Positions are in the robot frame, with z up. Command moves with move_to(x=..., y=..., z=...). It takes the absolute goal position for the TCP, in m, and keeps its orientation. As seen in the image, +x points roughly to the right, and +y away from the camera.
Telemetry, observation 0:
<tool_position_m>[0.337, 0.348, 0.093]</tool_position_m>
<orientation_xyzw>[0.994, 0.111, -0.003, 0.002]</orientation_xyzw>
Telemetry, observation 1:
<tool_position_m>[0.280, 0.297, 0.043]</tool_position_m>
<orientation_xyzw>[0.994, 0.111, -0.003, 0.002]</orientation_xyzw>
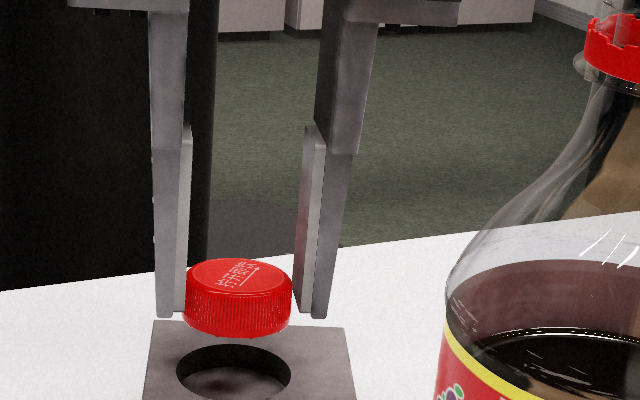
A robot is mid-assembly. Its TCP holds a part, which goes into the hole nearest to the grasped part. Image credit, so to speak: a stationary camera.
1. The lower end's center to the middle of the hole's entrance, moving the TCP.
move_to(x=0.281, y=0.293, z=0.028)
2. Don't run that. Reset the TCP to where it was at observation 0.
move_to(x=0.337, y=0.348, z=0.093)
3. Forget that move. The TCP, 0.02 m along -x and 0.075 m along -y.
move_to(x=0.260, y=0.222, z=0.043)
